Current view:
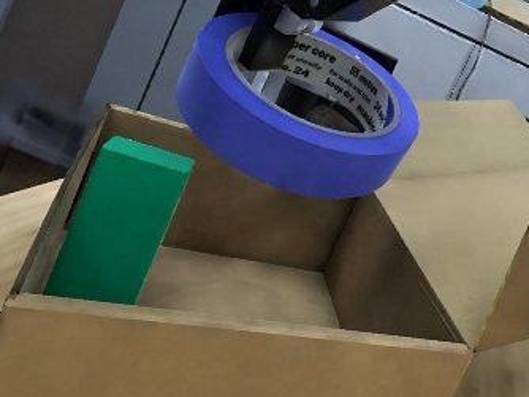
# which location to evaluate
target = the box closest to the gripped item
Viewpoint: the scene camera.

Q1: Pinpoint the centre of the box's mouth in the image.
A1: (263, 211)
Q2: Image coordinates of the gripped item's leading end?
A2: (296, 120)
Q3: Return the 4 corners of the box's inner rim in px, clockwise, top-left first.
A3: (105, 109), (366, 179), (467, 343), (13, 291)
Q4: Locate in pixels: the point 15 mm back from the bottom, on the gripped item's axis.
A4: (310, 95)
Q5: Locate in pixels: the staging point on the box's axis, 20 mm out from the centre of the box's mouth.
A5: (280, 172)
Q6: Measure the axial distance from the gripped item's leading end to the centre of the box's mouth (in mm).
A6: 40.8
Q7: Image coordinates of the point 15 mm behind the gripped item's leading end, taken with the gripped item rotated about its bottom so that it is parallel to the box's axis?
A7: (309, 91)
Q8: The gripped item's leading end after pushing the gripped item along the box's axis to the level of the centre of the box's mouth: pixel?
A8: (263, 198)
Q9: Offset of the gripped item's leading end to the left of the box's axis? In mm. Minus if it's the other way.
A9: 2.7
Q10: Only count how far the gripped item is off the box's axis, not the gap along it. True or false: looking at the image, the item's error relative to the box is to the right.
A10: False
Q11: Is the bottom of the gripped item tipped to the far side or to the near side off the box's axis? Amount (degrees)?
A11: 18° to the far side
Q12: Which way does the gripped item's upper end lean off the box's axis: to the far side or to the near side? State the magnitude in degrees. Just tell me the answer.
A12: 18° to the near side
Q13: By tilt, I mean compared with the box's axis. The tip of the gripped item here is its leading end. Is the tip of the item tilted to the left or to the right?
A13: The tip is tilted to the left.
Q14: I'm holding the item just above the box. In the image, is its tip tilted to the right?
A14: No
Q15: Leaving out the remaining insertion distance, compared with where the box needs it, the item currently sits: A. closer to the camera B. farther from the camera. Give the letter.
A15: B
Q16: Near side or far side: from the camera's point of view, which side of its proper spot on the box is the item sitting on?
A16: Far side
